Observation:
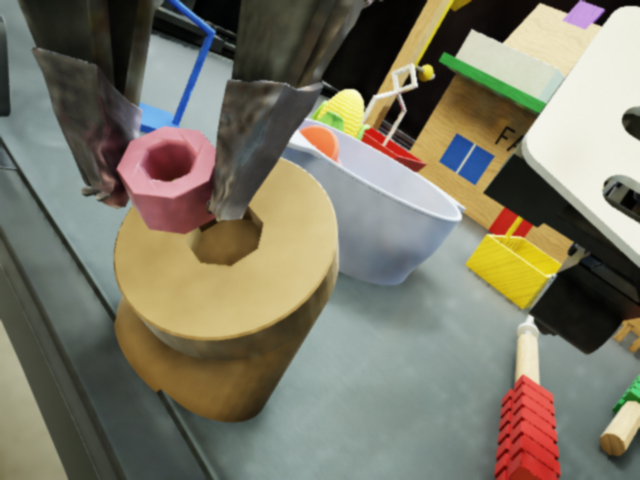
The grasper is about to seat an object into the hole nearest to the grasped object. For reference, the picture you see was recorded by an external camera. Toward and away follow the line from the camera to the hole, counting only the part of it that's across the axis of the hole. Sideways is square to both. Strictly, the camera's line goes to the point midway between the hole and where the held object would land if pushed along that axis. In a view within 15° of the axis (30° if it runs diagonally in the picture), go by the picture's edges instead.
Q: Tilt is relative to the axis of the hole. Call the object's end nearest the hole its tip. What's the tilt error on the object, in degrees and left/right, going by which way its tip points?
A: 5° left

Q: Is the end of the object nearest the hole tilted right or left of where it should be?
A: left

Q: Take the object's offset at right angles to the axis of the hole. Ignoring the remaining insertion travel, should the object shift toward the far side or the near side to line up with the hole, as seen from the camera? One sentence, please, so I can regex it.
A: It should shift toward the far side.

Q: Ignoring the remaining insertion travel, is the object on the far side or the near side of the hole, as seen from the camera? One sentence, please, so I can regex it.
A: It is on the near side.

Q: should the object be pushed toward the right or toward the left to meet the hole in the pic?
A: toward the right
